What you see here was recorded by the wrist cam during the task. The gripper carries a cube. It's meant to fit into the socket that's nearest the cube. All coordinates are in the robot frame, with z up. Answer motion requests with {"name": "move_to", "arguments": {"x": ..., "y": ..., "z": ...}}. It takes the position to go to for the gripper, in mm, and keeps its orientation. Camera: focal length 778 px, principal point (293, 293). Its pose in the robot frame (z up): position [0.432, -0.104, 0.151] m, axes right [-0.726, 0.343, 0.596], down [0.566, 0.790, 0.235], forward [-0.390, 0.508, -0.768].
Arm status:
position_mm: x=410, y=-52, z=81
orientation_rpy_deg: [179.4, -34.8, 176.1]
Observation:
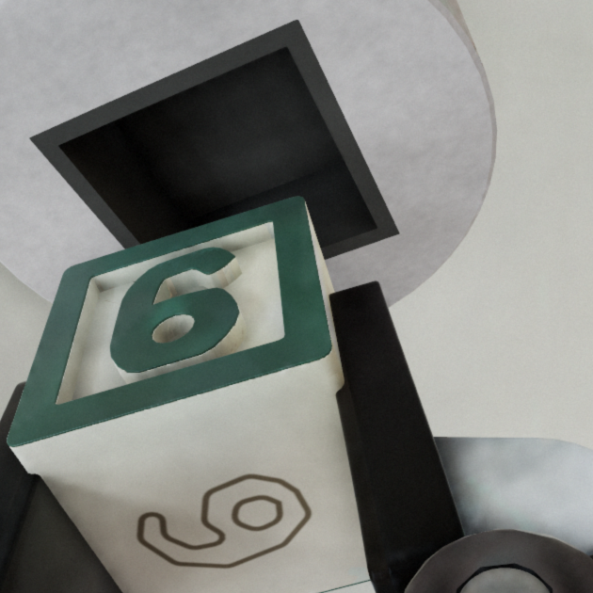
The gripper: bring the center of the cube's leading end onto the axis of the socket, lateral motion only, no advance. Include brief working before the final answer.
Now at x=410, y=-52, z=81
Move by x=-1, y=-4, z=2
x: 410 - 1 = 409
y: -52 - 4 = -56
z: 81 + 2 = 83
=> {"name": "move_to", "arguments": {"x": 409, "y": -56, "z": 83}}
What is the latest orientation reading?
[179.4, -34.8, 176.1]
